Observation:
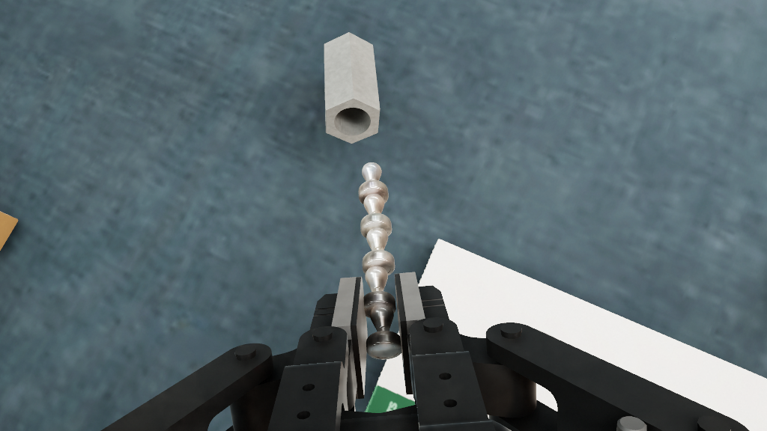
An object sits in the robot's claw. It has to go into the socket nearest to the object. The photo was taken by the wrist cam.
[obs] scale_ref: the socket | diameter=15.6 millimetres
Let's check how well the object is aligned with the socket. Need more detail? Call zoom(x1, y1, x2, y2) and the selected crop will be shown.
zoom(270, 50, 500, 280)
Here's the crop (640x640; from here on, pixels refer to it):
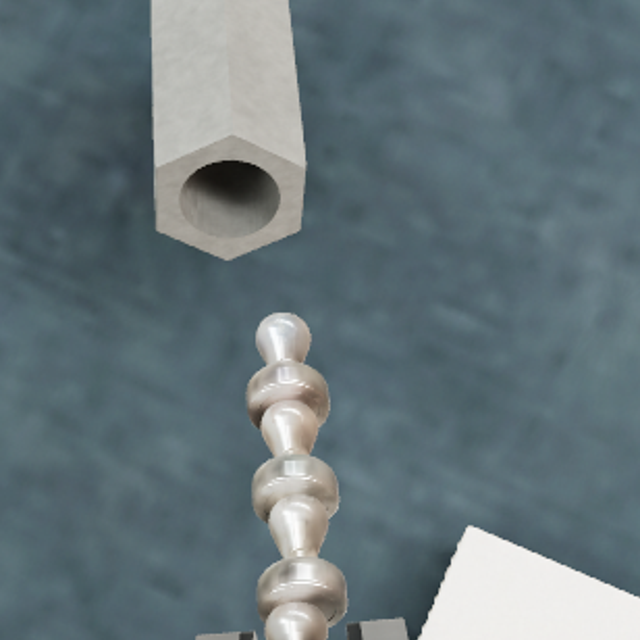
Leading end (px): [282, 325]
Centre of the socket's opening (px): [229, 200]
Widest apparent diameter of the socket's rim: 101 px
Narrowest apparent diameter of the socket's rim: 77 px
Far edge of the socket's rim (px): [233, 237]
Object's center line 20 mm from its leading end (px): [289, 434]
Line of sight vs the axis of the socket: 42°
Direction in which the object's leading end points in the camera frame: [-0.06, -0.78, 0.63]

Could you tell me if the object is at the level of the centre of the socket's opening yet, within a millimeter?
No
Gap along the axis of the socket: 26.5 mm
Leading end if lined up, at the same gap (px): [238, 328]
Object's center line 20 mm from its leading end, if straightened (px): [291, 435]
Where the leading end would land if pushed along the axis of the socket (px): [270, 197]
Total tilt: 1°
